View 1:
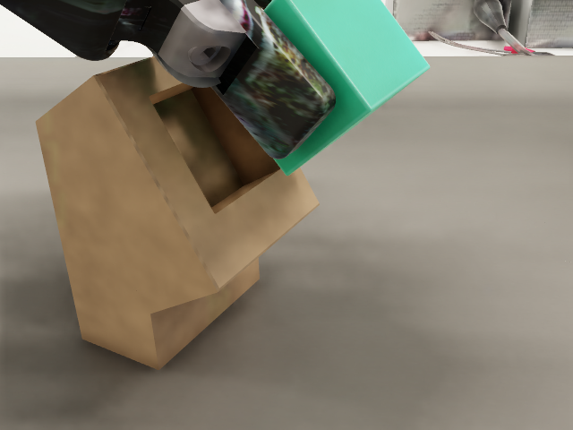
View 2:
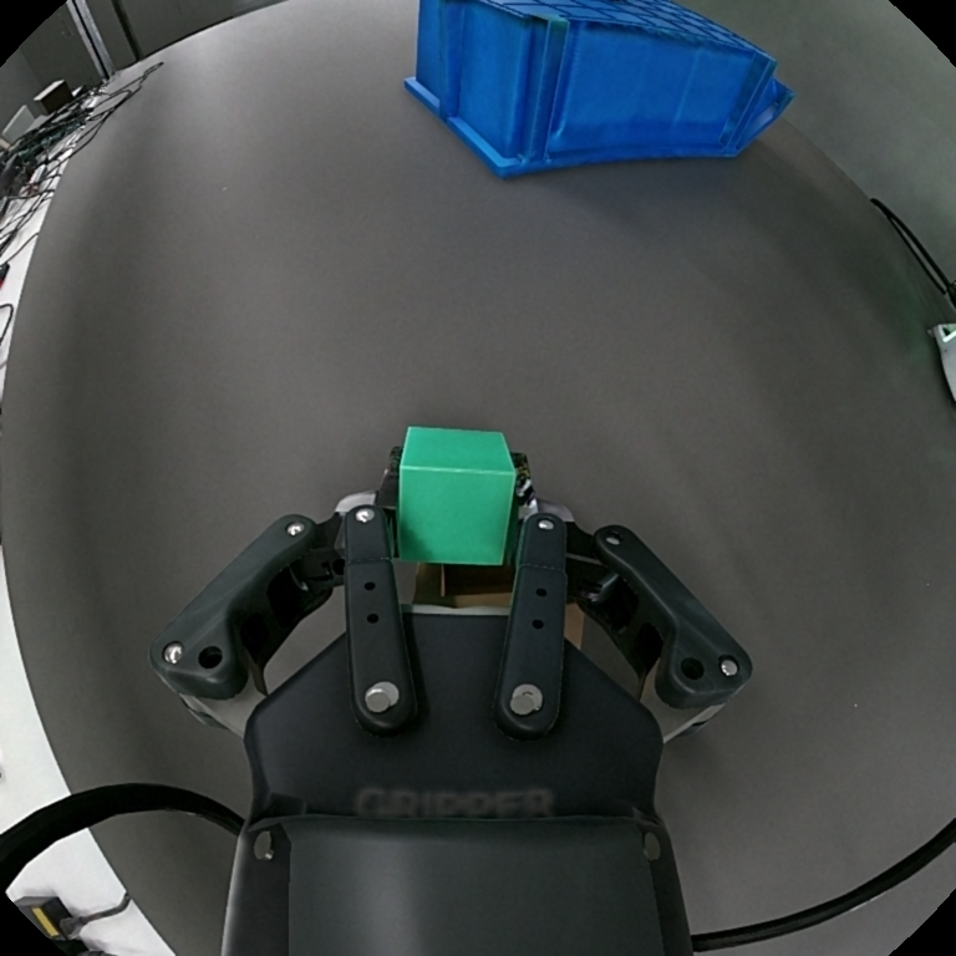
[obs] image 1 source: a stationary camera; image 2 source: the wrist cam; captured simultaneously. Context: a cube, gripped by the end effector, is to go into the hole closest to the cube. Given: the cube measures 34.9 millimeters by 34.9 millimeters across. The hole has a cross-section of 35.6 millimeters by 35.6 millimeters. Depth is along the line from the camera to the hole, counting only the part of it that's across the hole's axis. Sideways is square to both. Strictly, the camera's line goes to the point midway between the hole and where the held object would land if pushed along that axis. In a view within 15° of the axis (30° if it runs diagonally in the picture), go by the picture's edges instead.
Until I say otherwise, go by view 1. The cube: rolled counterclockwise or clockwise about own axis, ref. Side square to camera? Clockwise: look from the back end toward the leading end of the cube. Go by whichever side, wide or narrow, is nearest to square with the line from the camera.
Clockwise
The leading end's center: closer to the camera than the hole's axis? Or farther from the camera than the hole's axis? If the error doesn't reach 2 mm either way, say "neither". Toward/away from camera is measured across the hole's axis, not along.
Farther
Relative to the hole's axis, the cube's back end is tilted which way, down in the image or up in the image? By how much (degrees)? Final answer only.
Up, 10.8 degrees
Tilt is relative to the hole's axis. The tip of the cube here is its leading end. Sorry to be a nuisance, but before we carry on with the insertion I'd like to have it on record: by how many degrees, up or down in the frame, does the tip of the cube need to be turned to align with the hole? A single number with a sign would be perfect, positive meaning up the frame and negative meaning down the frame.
+10.8°
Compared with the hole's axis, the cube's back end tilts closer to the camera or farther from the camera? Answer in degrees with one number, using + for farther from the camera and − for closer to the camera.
-6.2
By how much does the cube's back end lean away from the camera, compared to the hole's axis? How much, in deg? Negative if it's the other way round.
-6.2
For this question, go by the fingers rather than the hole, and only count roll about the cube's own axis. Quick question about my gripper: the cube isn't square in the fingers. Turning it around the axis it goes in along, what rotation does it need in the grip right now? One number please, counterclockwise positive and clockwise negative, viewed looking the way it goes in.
-1.8°
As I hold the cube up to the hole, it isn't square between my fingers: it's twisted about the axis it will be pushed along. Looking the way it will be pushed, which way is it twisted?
Counterclockwise
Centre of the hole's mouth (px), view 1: [220, 135]
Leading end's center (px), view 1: [283, 104]
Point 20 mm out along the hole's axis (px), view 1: [270, 108]
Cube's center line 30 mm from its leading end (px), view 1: [349, 42]
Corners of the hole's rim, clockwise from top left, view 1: [148, 96], [225, 65], [281, 168], [214, 214]
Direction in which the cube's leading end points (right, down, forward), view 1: [-0.57, 0.40, 0.72]
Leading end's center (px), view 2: [450, 535]
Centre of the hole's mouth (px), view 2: [488, 570]
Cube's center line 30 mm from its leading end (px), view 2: [455, 460]
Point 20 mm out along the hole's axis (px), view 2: [487, 521]
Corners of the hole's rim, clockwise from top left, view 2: [442, 552], [527, 548], [543, 590], [441, 596]
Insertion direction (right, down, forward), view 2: [0.02, 0.96, 0.27]
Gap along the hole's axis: 14.9 mm
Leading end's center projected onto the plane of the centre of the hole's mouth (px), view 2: [451, 570]
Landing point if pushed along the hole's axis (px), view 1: [248, 123]
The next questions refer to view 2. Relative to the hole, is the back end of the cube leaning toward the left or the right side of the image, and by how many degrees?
Toward the right side, 6.5 degrees
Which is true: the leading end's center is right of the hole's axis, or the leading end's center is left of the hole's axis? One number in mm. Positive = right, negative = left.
-14.0
